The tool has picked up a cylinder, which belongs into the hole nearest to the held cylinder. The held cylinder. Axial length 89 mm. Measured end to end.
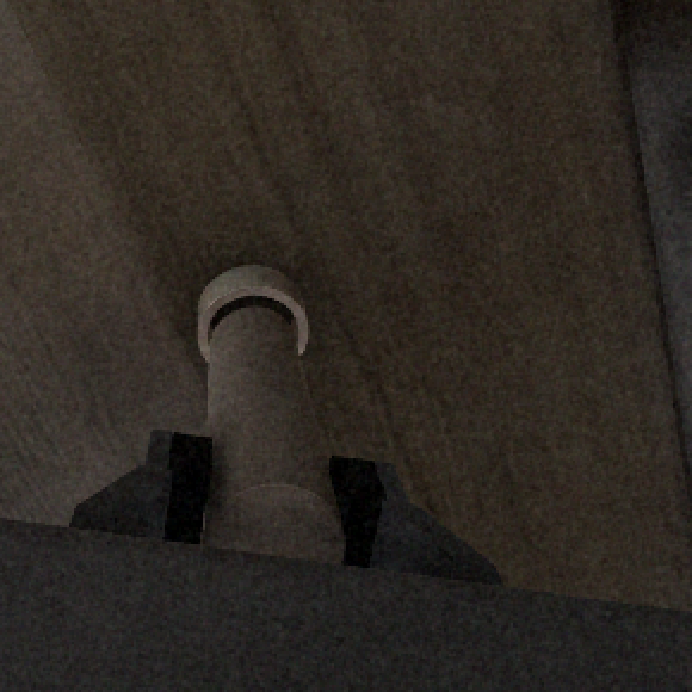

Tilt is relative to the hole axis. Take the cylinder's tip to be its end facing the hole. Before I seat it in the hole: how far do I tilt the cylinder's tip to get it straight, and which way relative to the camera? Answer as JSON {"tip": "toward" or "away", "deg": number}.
{"tip": "toward", "deg": 11}
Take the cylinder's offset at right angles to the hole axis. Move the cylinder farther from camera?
Yes
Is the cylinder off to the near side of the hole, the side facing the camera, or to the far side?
near
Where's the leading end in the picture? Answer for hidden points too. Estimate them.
[252, 346]
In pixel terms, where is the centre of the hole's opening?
[252, 334]
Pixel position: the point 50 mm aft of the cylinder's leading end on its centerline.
[261, 436]
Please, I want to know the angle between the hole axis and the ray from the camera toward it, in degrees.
37°
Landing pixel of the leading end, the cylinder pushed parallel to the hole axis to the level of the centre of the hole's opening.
[251, 327]
